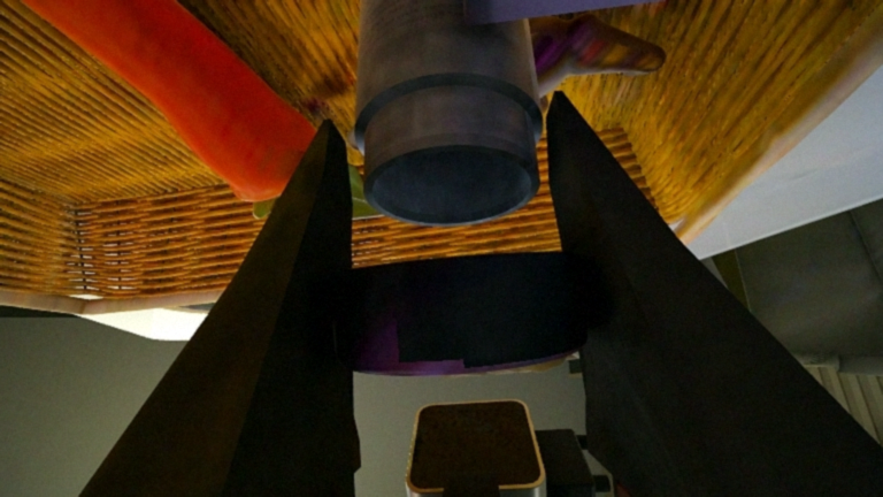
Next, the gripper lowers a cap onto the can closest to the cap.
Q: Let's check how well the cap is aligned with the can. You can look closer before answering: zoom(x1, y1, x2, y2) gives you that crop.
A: zoom(290, 60, 660, 430)
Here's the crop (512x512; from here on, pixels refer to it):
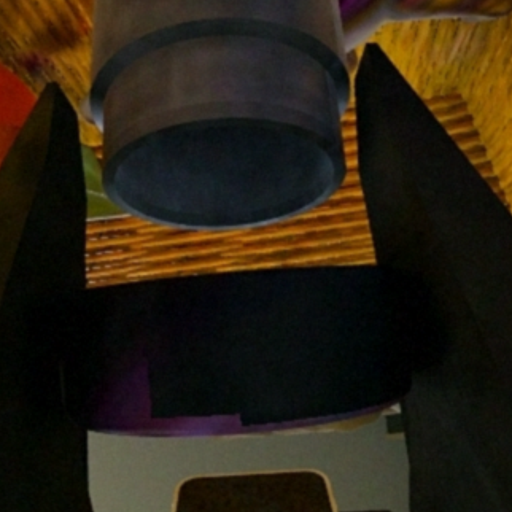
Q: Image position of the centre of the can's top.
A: x=223, y=185
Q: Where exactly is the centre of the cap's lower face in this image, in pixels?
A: x=226, y=284
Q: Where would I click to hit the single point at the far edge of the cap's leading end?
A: x=226, y=292
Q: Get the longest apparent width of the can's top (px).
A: 247
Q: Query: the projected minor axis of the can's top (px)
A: 112
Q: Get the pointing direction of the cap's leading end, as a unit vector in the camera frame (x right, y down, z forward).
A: [-0.08, -0.99, 0.10]
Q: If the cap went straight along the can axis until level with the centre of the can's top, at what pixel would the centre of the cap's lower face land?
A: x=221, y=175
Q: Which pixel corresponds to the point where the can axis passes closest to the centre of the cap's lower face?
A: x=229, y=290
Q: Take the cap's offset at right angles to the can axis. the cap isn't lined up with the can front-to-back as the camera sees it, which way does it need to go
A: back, away from the camera
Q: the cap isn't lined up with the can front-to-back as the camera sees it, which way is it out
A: forward, toward the camera
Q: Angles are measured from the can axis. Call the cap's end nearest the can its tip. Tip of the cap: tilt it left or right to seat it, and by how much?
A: Right by 2°
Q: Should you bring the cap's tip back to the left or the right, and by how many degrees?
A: The right, 2°
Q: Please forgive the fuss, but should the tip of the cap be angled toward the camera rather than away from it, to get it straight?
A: No
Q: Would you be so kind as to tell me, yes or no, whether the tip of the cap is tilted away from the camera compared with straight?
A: No
